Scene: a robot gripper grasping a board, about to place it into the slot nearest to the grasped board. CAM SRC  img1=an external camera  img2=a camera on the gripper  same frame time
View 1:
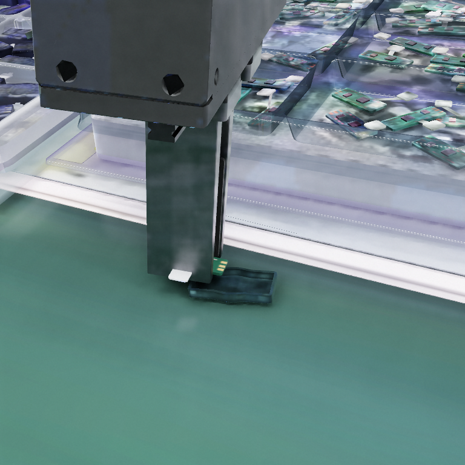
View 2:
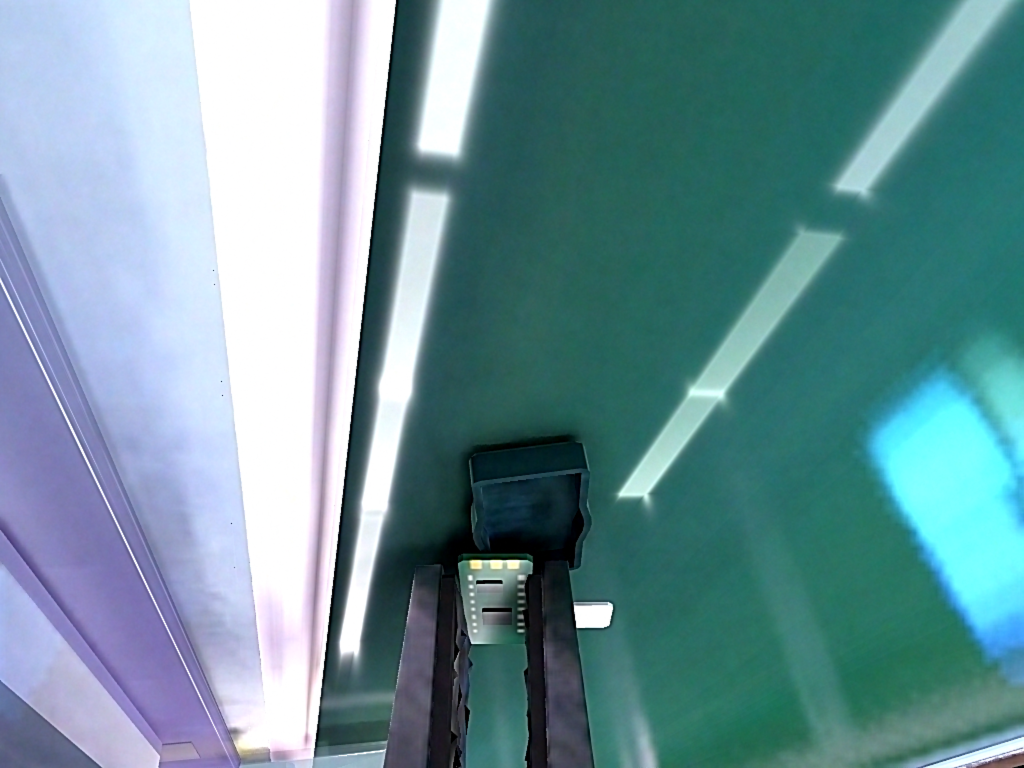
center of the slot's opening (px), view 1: (232, 280)
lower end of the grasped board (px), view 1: (190, 262)
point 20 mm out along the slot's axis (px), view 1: (229, 239)
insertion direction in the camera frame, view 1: [0.06, 0.82, 0.58]
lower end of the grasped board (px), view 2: (497, 598)
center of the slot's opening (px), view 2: (532, 530)
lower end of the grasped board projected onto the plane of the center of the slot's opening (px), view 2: (495, 584)
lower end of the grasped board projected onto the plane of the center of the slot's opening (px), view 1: (191, 267)
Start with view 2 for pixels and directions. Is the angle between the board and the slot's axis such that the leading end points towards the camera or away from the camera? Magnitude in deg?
away, 7 degrees
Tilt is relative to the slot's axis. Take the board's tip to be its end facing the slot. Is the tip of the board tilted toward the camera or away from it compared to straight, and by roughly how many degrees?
Away from the camera, 7°
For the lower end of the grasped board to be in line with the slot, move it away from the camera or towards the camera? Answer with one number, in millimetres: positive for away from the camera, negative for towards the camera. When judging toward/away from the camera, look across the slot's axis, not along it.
-18
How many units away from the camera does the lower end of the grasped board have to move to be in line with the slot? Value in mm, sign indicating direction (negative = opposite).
-18
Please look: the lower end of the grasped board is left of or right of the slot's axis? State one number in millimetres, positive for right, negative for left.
-7
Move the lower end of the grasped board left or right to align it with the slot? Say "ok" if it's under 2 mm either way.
right
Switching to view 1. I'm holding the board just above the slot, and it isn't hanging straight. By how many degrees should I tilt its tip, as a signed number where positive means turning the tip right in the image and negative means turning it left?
9°
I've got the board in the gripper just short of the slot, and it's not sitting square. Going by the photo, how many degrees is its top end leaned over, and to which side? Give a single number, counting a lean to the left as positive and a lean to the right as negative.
-9°
